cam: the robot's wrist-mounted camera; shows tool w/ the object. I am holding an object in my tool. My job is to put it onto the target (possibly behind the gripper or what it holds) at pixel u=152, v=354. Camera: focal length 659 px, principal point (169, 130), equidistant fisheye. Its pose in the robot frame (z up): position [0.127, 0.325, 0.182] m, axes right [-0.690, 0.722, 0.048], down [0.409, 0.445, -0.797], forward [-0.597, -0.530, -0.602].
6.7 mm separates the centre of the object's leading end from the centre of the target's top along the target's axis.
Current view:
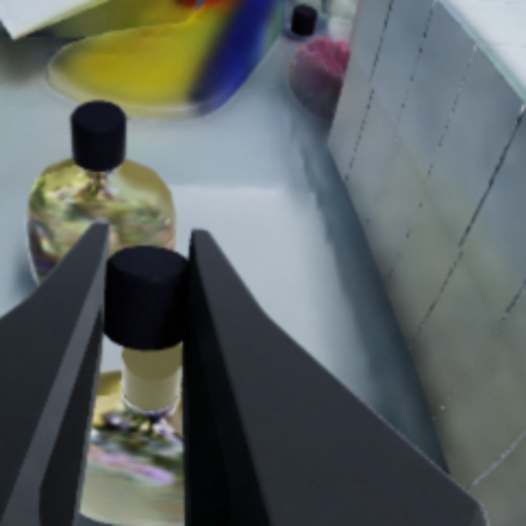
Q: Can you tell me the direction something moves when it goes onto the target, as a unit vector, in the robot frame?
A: [0.00, 0.00, -1.00]
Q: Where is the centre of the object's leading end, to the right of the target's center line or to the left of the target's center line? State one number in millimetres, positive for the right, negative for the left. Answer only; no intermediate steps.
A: -1.7
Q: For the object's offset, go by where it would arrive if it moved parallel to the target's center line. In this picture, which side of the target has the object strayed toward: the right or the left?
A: It has strayed toward the left.
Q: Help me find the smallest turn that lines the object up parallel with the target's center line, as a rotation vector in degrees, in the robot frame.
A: [-16, 19, 0]
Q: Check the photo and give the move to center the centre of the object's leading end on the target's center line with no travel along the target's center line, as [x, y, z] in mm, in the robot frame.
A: [-0.8, 1.5, 0.0]
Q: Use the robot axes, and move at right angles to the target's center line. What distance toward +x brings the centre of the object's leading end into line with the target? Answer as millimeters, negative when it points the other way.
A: -0.8
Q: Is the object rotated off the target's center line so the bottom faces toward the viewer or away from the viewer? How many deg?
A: 24° toward
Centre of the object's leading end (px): (144, 331)
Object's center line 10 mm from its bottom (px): (148, 281)
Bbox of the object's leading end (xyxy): [102, 311, 187, 353]
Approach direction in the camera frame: [-0.05, 0.80, 0.60]
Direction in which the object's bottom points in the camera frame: [-0.07, 0.97, 0.22]
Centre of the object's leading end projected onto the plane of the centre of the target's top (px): (144, 351)
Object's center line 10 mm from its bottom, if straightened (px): (145, 296)
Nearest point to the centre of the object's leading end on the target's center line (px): (154, 333)
